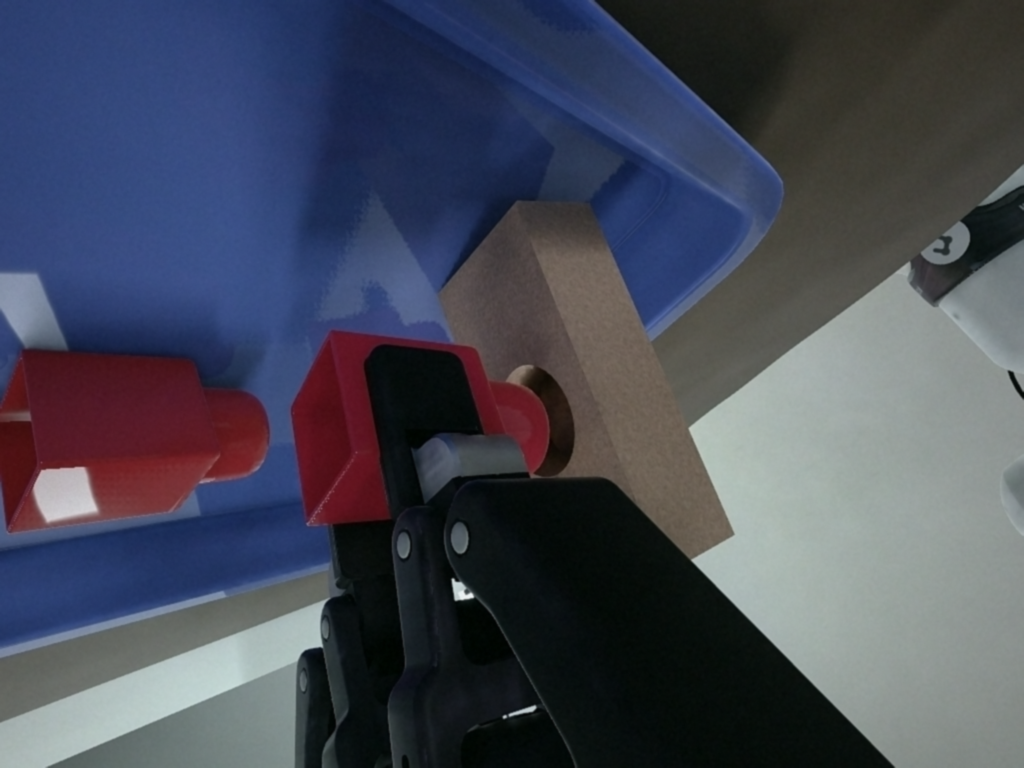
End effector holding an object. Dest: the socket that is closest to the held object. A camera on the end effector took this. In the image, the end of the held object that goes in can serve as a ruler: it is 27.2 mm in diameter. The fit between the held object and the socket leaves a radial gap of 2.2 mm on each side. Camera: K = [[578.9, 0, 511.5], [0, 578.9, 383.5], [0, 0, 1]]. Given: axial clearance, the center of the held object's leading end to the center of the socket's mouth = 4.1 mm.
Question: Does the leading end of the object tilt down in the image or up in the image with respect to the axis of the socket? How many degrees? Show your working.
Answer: Leading end at (525, 432)
50 mm back along its center line: (348, 429)
If it were straight, that would be at (352, 480)
The difference has a component of 49.9 px up in the image
At about 4.5 px/mm, that's 49.9 / 4.5 = 11.1 mm
Its back end leans asin(11.1 / 50) = 13° that way, so its leading end points down in the image
So: Down, 13°
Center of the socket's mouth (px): (534, 421)
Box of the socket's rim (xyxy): [500, 365, 574, 477]
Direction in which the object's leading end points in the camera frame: [0.80, 0.06, 0.60]
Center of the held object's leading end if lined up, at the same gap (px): (523, 424)
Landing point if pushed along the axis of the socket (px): (536, 429)
